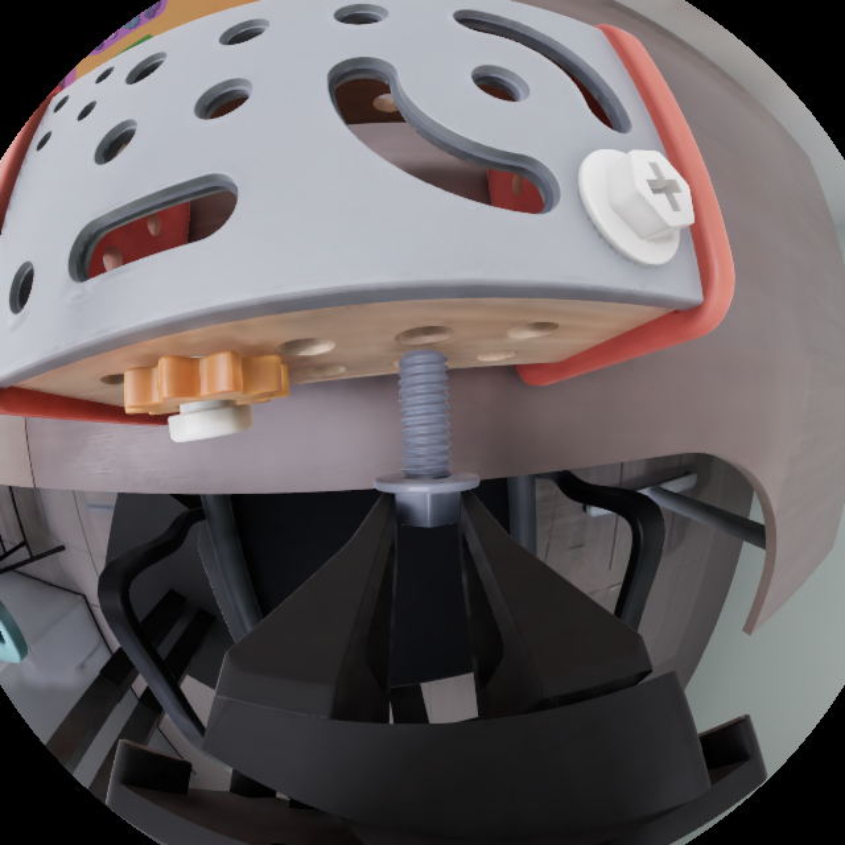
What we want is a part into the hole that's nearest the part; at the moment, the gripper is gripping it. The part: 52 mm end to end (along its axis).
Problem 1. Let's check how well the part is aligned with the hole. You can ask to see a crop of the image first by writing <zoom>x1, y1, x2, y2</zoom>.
<zoom>270, 230, 530, 490</zoom>
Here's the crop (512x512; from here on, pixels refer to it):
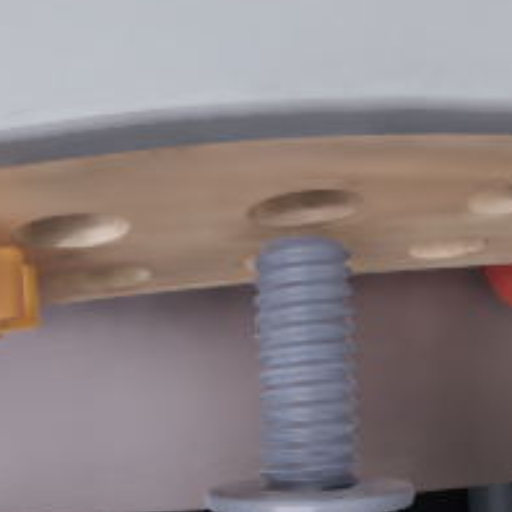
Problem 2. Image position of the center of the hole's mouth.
[305, 208]
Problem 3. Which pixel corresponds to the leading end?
[305, 245]
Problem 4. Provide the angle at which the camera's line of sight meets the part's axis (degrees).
76 deg
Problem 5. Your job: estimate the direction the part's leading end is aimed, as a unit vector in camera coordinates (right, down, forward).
[-0.03, -1.00, 0.05]
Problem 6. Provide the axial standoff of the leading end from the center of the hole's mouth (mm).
3 mm
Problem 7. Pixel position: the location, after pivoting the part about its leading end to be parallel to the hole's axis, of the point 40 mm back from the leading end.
[334, 493]
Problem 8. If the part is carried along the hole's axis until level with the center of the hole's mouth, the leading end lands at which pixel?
[302, 225]
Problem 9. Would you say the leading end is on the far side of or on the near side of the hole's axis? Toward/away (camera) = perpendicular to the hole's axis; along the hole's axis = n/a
far side
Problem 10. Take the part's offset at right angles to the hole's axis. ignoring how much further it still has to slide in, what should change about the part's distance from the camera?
make it closer
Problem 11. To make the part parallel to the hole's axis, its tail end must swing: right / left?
right
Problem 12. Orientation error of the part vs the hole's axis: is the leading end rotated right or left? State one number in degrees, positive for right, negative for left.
5
